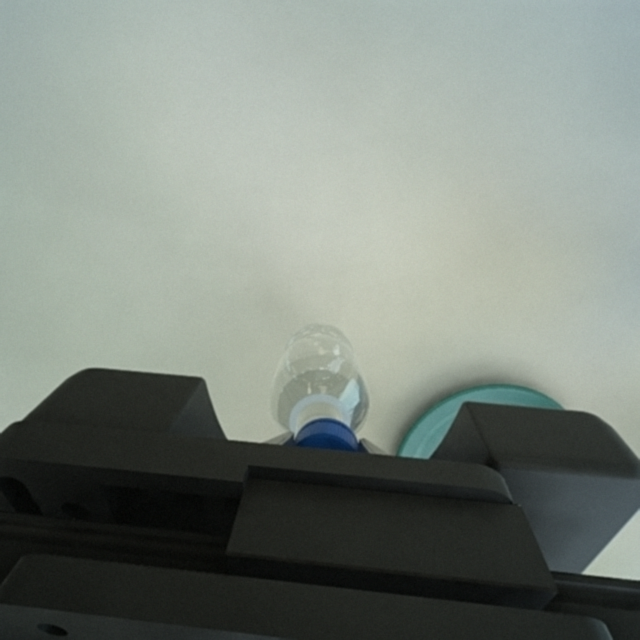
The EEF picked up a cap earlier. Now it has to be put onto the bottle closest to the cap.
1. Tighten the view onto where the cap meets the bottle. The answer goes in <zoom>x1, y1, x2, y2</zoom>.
<zoom>260, 400, 390, 530</zoom>
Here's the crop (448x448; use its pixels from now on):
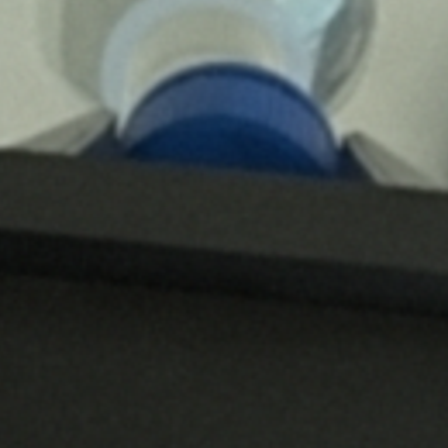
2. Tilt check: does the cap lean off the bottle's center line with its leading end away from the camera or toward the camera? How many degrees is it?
away, 2°
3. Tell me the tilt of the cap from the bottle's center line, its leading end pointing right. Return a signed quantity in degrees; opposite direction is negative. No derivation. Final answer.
+6
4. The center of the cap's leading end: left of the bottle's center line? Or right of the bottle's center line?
right
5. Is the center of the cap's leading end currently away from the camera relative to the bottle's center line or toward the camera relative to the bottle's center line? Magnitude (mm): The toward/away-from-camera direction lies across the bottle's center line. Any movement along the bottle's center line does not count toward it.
away, 0.7 mm
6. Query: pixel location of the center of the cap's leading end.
(228, 166)
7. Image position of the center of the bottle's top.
(206, 122)
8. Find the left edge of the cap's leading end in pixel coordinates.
(116, 164)
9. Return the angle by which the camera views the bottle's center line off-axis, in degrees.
30°
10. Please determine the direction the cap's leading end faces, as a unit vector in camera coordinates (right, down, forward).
[0.09, -0.17, 0.98]
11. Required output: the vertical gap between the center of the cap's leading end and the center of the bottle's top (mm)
10.2 mm
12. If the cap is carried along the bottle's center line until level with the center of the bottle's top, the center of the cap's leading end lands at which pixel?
(226, 126)
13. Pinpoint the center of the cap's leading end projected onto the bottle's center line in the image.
(207, 162)
